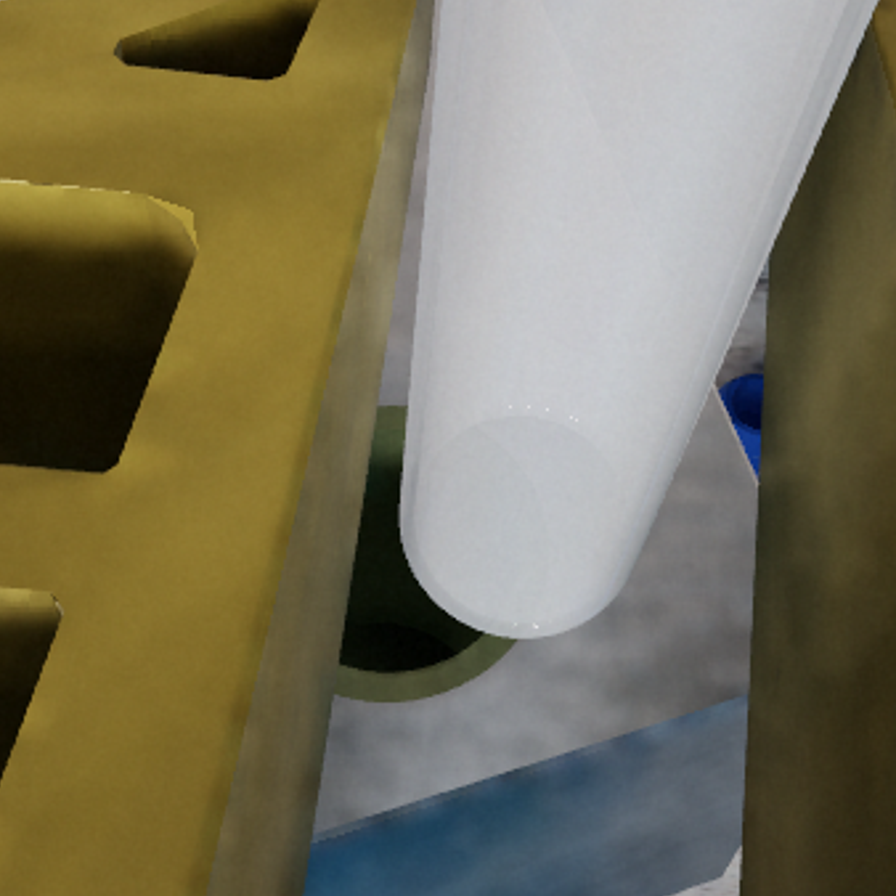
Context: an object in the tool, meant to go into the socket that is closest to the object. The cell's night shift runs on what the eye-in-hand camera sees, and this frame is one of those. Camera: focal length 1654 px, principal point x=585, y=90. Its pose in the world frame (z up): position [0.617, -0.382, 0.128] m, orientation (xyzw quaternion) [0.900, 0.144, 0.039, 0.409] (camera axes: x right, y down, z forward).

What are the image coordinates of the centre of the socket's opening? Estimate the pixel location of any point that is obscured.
x=391, y=544
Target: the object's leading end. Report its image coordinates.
x=521, y=517
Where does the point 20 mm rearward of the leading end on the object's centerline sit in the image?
x=558, y=371
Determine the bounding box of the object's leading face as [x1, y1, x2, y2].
[399, 404, 641, 640]
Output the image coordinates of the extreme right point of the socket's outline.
x=520, y=559
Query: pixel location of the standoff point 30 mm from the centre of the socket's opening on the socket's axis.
x=408, y=293
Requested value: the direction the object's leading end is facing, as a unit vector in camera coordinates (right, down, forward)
[-0.12, 0.57, 0.81]
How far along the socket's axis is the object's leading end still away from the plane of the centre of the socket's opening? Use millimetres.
14.3 mm
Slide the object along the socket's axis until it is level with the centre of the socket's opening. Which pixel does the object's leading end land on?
x=502, y=617
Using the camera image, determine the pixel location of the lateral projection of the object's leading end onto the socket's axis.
x=398, y=439
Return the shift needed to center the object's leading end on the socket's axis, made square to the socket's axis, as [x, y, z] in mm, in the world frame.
[-7.7, -1.4, -4.3]
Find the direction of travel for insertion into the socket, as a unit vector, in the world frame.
[0.18, -0.98, 0.00]
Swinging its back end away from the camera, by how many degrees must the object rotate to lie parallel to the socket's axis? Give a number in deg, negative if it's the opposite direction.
6.0
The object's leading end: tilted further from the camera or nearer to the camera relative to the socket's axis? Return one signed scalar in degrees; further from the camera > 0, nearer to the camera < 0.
6.0
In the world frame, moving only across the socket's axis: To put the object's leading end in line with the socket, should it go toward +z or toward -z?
-z
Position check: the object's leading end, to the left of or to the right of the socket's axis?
right
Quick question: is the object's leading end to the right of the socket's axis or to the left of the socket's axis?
right
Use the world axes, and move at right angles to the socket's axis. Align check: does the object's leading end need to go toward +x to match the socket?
no
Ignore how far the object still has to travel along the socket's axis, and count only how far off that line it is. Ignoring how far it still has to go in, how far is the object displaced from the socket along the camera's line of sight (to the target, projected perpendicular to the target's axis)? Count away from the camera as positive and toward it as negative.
-4.2 mm
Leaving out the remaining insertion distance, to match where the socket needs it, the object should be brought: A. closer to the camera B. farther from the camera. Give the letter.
B
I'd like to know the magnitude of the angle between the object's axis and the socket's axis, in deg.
6.0
